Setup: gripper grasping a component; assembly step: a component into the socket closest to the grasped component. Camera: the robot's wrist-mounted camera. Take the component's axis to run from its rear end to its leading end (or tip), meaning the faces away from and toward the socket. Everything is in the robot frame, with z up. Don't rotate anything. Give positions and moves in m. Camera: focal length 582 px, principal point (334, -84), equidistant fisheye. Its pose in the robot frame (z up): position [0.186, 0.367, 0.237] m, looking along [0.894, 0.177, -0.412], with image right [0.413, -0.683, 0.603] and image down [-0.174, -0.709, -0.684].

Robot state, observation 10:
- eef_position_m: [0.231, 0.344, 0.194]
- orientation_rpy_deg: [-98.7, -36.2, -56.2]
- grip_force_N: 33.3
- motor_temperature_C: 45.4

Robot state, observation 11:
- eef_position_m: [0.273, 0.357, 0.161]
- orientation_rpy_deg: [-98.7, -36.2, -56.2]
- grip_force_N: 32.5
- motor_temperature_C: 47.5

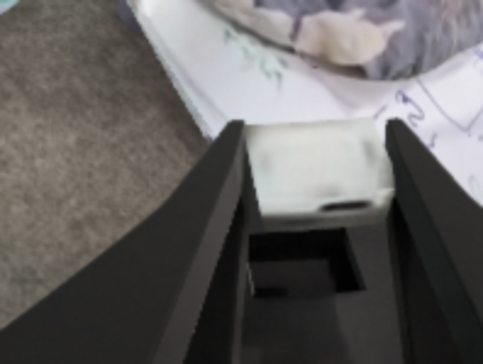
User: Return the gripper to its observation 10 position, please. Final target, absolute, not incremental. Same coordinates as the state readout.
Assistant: [0.231, 0.344, 0.194]
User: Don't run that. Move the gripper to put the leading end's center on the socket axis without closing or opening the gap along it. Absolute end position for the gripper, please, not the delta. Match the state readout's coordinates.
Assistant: [0.267, 0.356, 0.158]
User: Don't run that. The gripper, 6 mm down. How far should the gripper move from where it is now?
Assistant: [0.000, 0.000, -0.006]
